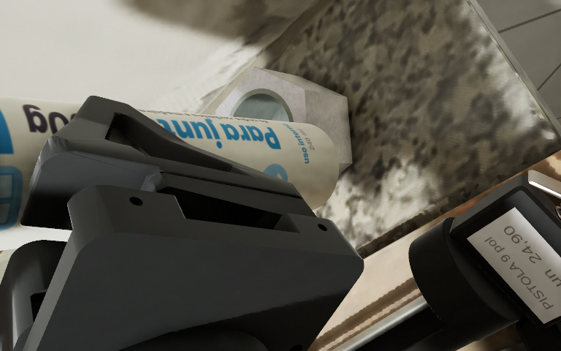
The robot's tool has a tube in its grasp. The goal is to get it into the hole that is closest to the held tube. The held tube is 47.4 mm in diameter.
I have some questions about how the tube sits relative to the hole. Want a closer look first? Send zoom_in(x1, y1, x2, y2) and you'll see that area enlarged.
zoom_in(150, 41, 460, 351)
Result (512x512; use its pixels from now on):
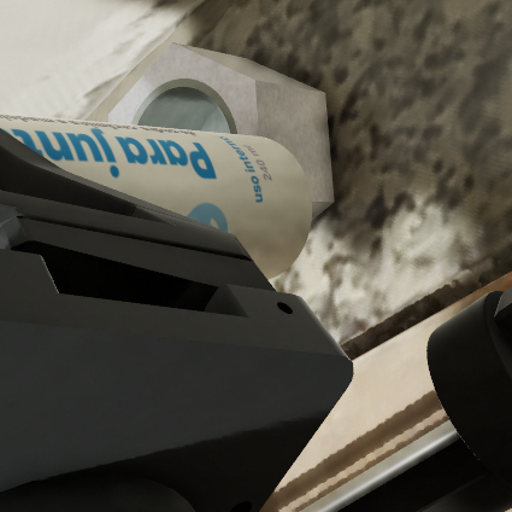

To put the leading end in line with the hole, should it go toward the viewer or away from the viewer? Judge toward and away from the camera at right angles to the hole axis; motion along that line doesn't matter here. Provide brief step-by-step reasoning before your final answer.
Leading end at (250, 209), hole at (179, 154)
Gap along the axis ≈ 12.3 mm
Pushed straight in, it lands at (272, 209)
Its miss has a component of 94.9 px toward the viewer
Scale that way ≈ 2.22 px/mm
Offset = 94.9 / 2.22 = 42.7 mm
=> Away

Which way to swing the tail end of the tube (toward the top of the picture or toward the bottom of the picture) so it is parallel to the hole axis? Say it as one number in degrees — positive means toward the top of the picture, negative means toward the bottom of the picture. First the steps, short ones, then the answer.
Leading end at (250, 209)
20 mm back along its center line: (211, 209)
If it were straight, that would be at (211, 209)
The difference has a component of 0.5 px toward the bottom of the picture
At about 3.25 px/mm, that's 0.5 / 3.25 = 0.2 mm
Its tail end leans asin(0.2 / 20) = 1° that way, so its leading end points toward the top of the picture
=> 1
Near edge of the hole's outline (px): (232, 155)
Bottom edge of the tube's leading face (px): (248, 281)
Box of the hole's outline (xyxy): [131, 87, 232, 221]
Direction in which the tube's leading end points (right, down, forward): [0.63, -0.02, 0.78]
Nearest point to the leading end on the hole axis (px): (156, 152)
